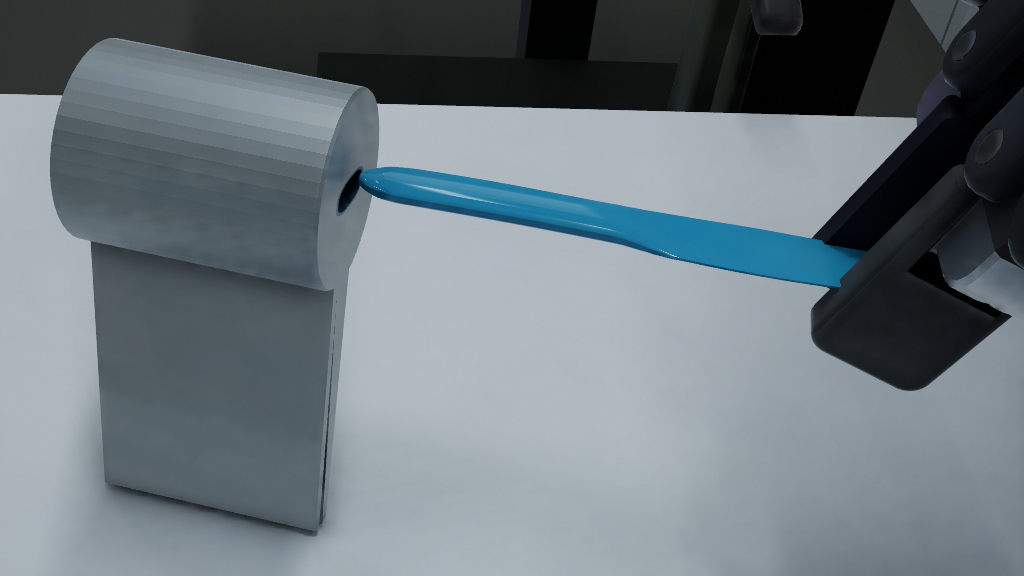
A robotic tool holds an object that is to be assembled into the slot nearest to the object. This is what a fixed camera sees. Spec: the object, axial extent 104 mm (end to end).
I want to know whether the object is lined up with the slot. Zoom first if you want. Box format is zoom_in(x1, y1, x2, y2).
zoom_in(290, 0, 680, 390)
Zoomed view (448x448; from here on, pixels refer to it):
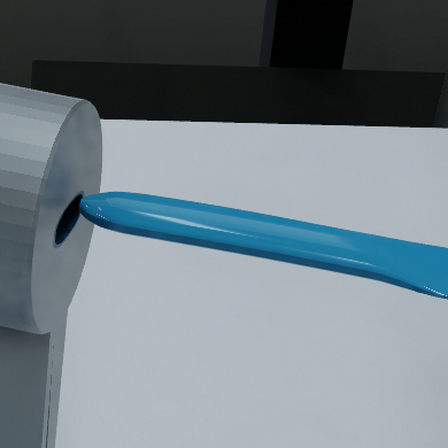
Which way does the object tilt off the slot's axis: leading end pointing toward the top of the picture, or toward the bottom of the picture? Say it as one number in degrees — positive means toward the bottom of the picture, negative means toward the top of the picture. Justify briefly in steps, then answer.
Leading end at (81, 204)
50 mm back along its center line: (415, 264)
If it were straight, that would be at (414, 272)
The difference has a component of 8.1 px toward the top of the picture
At about 6.93 px/mm, that's 8.1 / 6.93 = 1.2 mm
Its rear end leans asin(1.2 / 50) = 1° that way, so its leading end points toward the bottom of the picture
Answer: 1
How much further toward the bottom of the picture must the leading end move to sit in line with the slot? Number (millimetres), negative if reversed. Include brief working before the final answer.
Leading end at (81, 204), slot at (69, 219)
Gap along the axis ≈ 2.5 mm
Pushed straight in, it lands at (65, 200)
Its miss has a component of 17.1 px toward the top of the picture
Scale that way ≈ 6.67 px/mm
Offset = 17.1 / 6.67 = 2.6 mm
Answer: 2.6
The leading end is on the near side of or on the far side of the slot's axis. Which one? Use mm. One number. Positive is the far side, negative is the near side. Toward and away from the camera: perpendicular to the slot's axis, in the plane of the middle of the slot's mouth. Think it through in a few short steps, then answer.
Leading end at (81, 204), slot at (69, 219)
Gap along the axis ≈ 2.5 mm
Pushed straight in, it lands at (65, 200)
Its miss has a component of 7.3 px to the near side
Scale that way ≈ 1.62 px/mm
Offset = 7.3 / 1.62 = 4.5 mm
Answer: -4.5
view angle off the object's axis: 76°
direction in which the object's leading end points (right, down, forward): [-0.98, -0.18, 0.11]
